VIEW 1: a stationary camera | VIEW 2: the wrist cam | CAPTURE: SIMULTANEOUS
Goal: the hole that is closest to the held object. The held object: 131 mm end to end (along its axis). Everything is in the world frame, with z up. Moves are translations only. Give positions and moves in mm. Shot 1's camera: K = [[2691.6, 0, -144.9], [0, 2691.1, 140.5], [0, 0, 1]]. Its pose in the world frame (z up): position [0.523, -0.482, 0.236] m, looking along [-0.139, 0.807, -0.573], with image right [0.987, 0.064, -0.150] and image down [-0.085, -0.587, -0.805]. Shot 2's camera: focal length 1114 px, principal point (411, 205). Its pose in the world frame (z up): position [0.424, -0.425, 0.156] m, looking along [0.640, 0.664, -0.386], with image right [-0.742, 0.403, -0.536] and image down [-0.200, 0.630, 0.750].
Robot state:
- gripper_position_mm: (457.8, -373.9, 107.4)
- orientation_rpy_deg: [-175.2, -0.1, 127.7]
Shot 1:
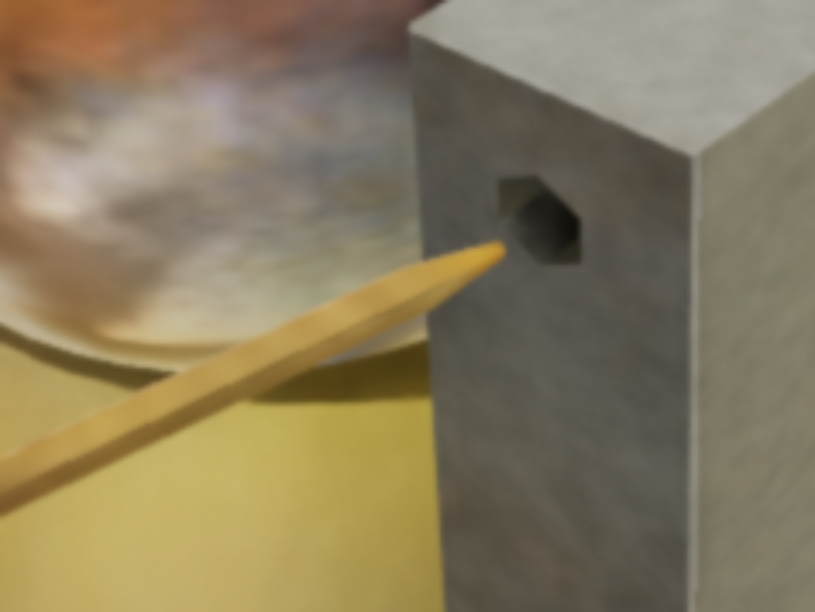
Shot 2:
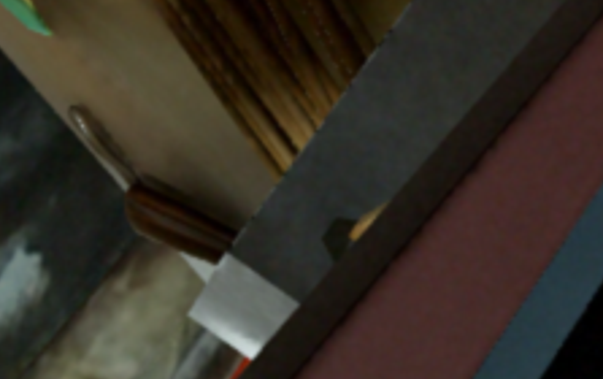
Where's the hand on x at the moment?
457.8
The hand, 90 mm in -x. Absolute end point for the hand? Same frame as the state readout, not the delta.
(367.8, -373.9, 107.4)
